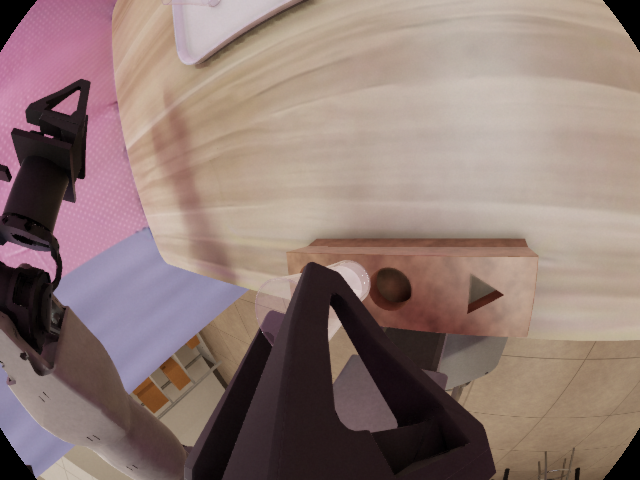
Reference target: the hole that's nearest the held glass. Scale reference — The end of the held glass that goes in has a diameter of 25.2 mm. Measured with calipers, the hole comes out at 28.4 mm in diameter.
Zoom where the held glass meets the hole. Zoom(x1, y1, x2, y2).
zoom(270, 210, 420, 360)
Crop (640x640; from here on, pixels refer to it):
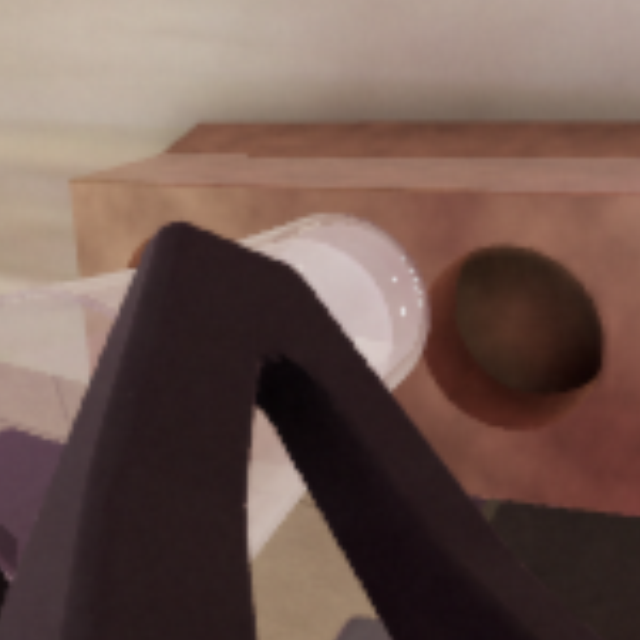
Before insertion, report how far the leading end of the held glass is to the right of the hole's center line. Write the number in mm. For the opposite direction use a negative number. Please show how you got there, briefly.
Leading end at (344, 303), hole at (509, 340)
Gap along the axis ≈ 26.7 mm
Pushed straight in, it lands at (424, 252)
Its miss has a component of 90.3 px to the left
Scale that way ≈ 6.47 px/mm
Offset = 90.3 / 6.47 = 14.0 mm
=> -14.0
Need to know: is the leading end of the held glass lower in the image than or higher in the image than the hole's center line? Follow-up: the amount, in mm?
Higher, 11.3 mm
